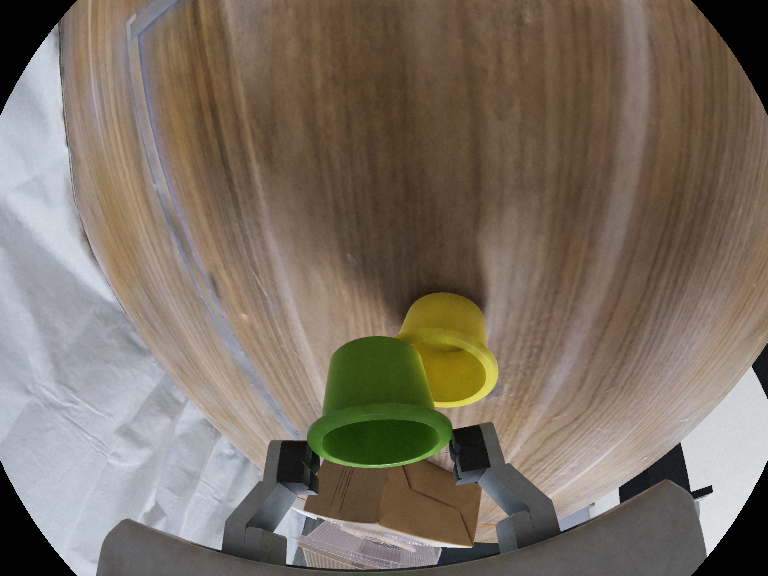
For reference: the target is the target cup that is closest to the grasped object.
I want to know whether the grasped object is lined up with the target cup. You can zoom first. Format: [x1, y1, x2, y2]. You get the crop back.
[240, 196, 620, 576]
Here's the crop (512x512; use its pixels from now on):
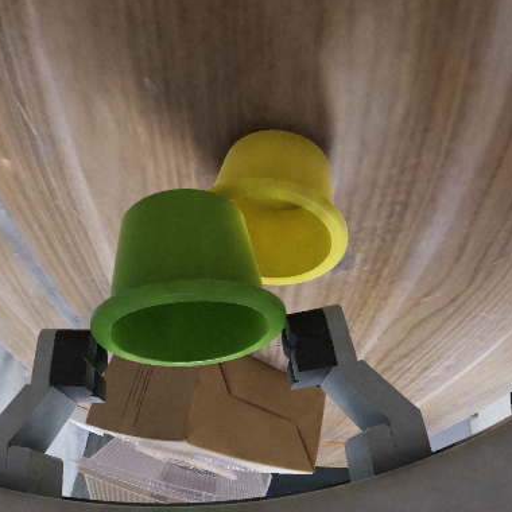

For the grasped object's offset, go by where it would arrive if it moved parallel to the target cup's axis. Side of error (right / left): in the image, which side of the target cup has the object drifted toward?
Left

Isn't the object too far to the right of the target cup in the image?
No

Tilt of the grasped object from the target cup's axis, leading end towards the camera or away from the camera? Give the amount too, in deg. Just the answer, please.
2.5 degrees away

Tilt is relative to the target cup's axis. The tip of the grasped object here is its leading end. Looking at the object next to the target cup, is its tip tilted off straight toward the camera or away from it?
Its tip is tilted off away from the camera.

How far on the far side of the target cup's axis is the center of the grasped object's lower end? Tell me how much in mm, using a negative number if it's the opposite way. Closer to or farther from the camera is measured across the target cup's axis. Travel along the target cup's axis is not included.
-5.5

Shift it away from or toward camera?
Away

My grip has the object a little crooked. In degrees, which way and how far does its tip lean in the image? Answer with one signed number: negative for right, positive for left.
18.9°
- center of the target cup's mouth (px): (264,243)
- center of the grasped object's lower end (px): (182,230)
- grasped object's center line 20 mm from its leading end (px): (186,285)
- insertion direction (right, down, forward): [0.26, -0.58, 0.77]
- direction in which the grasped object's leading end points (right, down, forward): [-0.07, -0.59, 0.81]
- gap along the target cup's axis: 7.5 mm
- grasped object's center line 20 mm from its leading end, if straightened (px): (162,283)
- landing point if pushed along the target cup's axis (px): (189,213)
